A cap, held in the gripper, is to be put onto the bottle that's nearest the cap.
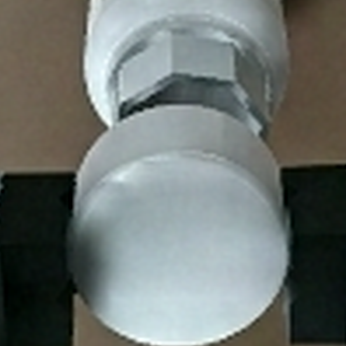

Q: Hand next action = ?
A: Swing the cap's back end 7° away from the camera, pivoting on its leading end. Move the cap 1.8 mm right and 2.0 mm towards the camera. Then push it straight on.
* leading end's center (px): [179, 197]
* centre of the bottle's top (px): [190, 140]
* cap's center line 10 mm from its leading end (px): [179, 237]
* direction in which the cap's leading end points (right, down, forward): [-0.05, -0.29, 0.96]
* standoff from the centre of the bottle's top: 10.3 mm
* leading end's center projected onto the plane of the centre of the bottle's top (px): [178, 151]
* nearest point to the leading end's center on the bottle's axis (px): [191, 185]
